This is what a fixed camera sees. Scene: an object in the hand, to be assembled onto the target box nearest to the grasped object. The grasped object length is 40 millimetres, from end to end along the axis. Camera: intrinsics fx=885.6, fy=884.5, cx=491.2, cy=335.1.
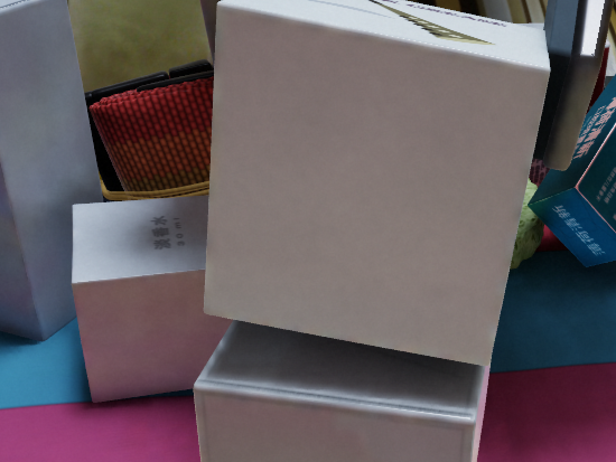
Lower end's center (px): x=370, y=285
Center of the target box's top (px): x=367, y=315
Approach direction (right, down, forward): [-0.09, 0.83, 0.55]
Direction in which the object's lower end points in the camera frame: [-0.18, 0.88, 0.44]
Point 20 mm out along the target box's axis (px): x=368, y=199
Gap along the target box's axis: 5.2 mm
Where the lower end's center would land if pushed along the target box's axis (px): x=370, y=314

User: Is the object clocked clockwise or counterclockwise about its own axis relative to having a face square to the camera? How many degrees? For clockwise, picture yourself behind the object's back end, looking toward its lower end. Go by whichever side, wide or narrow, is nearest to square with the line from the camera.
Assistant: Clockwise, 6.7°

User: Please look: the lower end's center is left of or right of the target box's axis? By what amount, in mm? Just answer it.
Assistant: Right, 0.5 mm

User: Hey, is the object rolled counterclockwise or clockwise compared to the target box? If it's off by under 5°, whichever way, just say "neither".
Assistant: neither

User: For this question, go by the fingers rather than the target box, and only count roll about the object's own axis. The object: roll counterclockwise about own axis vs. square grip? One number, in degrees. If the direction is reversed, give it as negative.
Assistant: -0.3

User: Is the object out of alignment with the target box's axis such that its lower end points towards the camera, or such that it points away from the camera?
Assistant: Towards

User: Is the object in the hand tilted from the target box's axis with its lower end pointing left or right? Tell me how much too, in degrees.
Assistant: Left, 6.2°

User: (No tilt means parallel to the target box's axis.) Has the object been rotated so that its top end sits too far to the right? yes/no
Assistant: yes
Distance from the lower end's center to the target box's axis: 0.7 mm
